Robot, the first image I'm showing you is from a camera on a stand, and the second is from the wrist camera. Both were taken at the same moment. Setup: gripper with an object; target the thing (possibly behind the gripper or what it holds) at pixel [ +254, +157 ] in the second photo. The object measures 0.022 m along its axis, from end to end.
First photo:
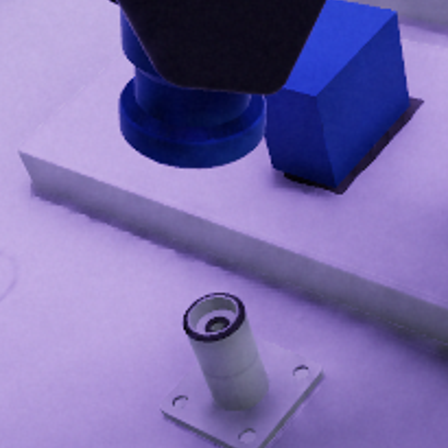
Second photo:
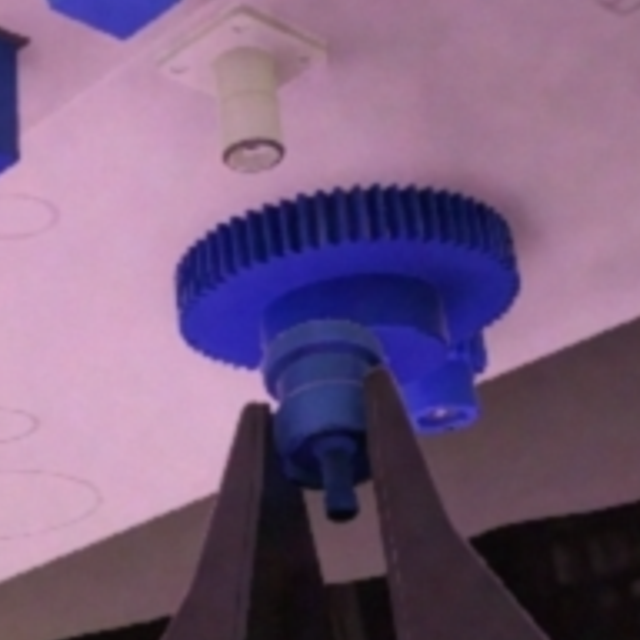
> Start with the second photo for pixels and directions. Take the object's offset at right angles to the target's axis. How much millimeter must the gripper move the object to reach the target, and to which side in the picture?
5 mm to the left
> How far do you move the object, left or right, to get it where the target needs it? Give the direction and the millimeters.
5 mm left
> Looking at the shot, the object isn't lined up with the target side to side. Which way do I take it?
Left
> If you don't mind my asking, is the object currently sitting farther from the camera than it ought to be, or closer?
closer
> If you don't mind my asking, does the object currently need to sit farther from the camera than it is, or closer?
farther
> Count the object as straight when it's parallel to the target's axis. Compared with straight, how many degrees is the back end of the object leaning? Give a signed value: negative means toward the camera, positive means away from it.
-16°
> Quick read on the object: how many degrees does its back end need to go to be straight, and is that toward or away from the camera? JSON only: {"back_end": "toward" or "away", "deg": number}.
{"back_end": "away", "deg": 16}
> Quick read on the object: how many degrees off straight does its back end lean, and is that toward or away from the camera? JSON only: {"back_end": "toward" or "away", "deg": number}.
{"back_end": "toward", "deg": 16}
